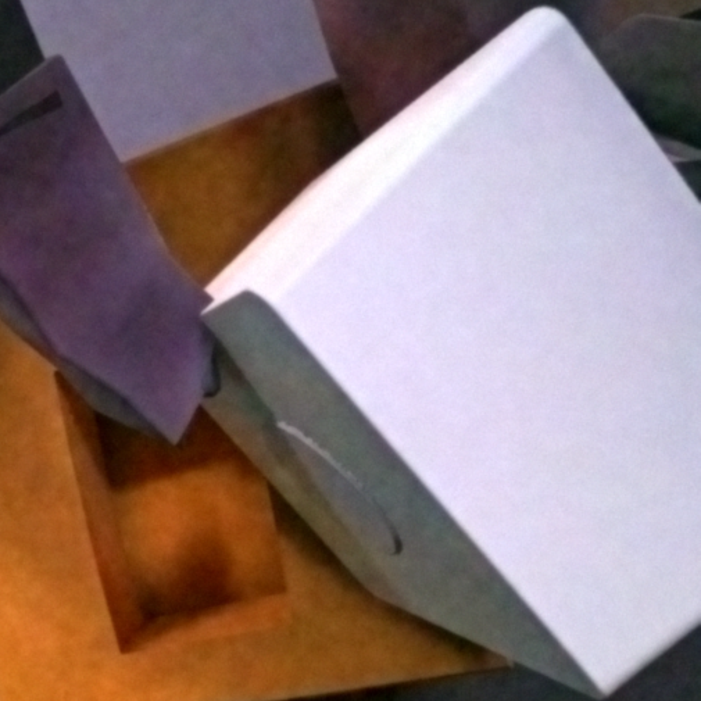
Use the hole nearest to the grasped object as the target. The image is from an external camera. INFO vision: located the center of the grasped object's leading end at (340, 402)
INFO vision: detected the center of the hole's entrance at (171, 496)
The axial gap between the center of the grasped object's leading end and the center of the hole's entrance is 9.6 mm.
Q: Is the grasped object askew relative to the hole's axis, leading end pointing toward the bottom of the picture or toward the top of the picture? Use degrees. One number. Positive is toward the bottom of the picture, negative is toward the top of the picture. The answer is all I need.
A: -1
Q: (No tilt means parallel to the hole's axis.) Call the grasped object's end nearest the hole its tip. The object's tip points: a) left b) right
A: a
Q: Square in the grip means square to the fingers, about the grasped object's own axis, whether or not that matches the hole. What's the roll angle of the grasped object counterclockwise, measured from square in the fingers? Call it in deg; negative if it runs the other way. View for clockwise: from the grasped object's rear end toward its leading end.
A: 18
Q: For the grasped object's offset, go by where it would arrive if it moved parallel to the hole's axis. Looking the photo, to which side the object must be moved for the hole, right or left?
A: Left
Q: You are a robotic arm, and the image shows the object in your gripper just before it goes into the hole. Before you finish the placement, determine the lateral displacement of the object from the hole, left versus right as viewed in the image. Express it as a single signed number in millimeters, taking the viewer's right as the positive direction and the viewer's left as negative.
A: +18 mm
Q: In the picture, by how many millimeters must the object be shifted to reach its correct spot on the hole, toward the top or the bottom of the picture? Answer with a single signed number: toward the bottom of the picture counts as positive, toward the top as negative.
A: +11 mm
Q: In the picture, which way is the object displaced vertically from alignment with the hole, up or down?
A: Up
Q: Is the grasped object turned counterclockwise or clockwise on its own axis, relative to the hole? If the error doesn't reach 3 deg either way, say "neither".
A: Counterclockwise
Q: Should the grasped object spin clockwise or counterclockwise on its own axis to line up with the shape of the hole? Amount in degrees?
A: 29 deg clockwise
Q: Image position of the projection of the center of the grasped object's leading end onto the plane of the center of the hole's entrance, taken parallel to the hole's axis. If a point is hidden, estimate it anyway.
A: (333, 405)
